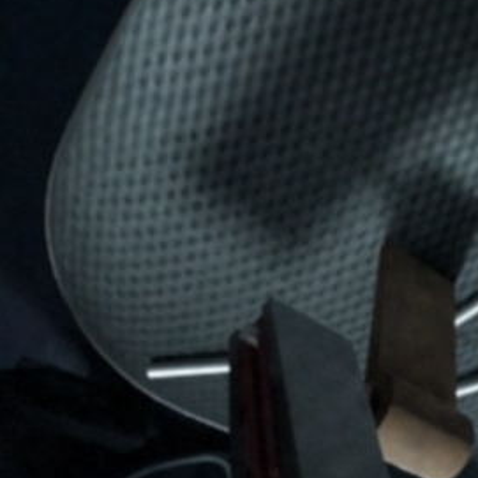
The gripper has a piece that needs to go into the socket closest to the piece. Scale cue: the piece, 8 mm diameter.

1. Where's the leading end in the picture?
(363, 400)
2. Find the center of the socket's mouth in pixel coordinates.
(367, 406)
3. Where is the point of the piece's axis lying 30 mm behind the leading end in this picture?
(264, 340)
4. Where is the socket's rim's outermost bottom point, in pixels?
(357, 426)
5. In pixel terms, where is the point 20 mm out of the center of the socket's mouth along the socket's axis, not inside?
(297, 371)
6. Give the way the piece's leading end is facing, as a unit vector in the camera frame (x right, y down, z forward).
[0.73, 0.45, 0.51]
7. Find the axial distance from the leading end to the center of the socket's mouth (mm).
0.6 mm
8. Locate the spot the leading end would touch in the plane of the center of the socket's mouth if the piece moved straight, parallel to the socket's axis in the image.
(365, 401)
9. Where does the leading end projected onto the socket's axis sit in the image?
(365, 405)
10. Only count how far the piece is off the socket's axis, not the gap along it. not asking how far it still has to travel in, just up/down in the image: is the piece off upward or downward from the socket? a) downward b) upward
b
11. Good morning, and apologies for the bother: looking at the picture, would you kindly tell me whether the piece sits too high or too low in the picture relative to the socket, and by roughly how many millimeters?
Too high, by 0.9 mm
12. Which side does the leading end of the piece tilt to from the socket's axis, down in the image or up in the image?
Down
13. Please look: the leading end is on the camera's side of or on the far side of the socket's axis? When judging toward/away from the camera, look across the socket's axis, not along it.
Far side
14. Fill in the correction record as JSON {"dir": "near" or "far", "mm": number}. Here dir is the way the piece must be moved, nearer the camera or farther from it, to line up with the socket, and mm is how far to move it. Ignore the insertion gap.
{"dir": "near", "mm": 1.8}
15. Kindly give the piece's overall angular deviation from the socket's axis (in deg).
5°
